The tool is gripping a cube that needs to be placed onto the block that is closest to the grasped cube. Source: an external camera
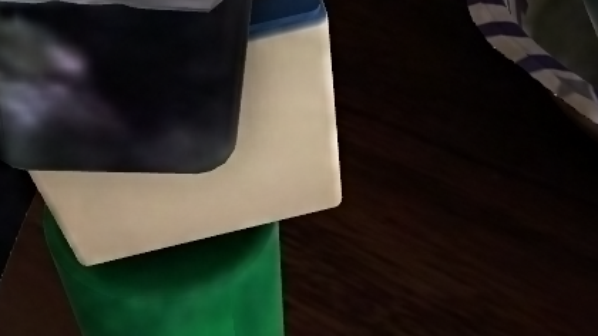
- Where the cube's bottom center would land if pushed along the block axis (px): [194, 162]
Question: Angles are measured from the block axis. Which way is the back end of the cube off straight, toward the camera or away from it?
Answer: Toward the camera, by 5°.
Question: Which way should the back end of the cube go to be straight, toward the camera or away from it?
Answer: Away from the camera, by 5°.
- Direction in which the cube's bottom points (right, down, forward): [0.08, 0.46, 0.88]
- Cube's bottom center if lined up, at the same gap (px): [155, 172]
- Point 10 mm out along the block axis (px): [150, 143]
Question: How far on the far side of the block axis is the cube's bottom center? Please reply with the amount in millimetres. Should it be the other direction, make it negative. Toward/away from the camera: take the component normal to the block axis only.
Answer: +5
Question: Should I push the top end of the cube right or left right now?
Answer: Right
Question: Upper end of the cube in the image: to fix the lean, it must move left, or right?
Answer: right
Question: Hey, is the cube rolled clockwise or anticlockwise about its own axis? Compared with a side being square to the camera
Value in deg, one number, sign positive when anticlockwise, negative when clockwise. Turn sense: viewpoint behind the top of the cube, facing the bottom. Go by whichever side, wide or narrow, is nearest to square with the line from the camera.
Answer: -3
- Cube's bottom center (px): [190, 135]
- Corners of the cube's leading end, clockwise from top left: [53, 69], [286, 16], [344, 208], [81, 271]
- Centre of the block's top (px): [160, 199]
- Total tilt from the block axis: 7 degrees
